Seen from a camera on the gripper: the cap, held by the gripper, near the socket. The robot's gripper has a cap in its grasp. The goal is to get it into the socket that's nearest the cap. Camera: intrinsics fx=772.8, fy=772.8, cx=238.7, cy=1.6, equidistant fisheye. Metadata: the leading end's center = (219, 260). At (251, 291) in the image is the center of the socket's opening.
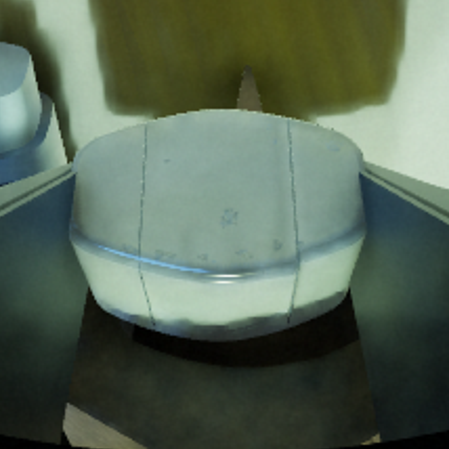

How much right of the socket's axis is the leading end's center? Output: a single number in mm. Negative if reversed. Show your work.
Leading end at (219, 260), socket at (251, 291)
Gap along the axis ≈ 5.0 mm
Pushed straight in, it lands at (221, 276)
Its miss has a component of 30.1 px left
Scale that way ≈ 5.59 px/mm
Offset = 30.1 / 5.59 = 5.4 mm
Answer: -5.4
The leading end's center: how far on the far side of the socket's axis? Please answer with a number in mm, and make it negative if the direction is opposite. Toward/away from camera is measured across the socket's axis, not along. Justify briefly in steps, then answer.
Leading end at (219, 260), socket at (251, 291)
Gap along the axis ≈ 5.0 mm
Pushed straight in, it lands at (221, 276)
Its miss has a component of 16.2 px away from the camera
Scale that way ≈ 4.45 px/mm
Offset = 16.2 / 4.45 = 3.6 mm
Answer: 3.6
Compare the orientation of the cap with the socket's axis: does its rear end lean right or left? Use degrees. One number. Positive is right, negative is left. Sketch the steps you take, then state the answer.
Leading end at (219, 260)
20 mm back along its center line: (217, 207)
If it were straight, that would be at (215, 184)
The difference has a component of 1.7 px right
At about 6.41 px/mm, that's 1.7 / 6.41 = 0.3 mm
Its rear end leans asin(0.3 / 20) = 1° that way, so its leading end points left
Answer: 1
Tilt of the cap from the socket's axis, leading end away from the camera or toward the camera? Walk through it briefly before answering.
If it were straight, the cap would be seen about 37° from end-on
It's seen about 24° from end-on
Its rear end leans 37 - 24 = 13° toward the camera, so its leading end points away from the camera
Answer: Away
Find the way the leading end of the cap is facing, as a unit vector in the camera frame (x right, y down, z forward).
[0.00, 0.69, 0.73]
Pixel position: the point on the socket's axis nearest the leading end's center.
(251, 275)
